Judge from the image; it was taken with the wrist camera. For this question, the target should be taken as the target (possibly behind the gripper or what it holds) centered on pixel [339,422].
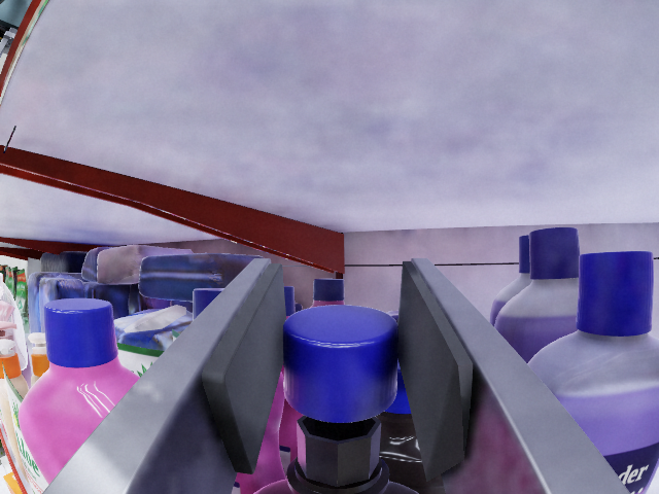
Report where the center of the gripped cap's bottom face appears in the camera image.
(340,389)
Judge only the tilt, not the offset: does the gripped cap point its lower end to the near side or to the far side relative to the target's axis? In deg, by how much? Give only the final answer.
11° to the far side
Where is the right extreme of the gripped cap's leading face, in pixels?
(395,387)
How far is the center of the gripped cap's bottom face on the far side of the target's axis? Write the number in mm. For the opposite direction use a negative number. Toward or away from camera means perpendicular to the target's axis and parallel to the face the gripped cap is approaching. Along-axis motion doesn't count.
-3.0
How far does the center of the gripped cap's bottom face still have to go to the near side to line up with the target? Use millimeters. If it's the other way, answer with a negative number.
-3.0
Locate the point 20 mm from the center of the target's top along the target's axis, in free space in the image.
(339,354)
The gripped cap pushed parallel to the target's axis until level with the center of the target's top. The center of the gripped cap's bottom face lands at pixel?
(339,427)
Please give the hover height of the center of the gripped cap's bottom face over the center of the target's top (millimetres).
11.5
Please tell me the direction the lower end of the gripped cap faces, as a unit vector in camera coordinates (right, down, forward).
[0.01, 0.99, 0.12]
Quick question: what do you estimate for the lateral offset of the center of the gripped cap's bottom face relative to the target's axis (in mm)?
3.0
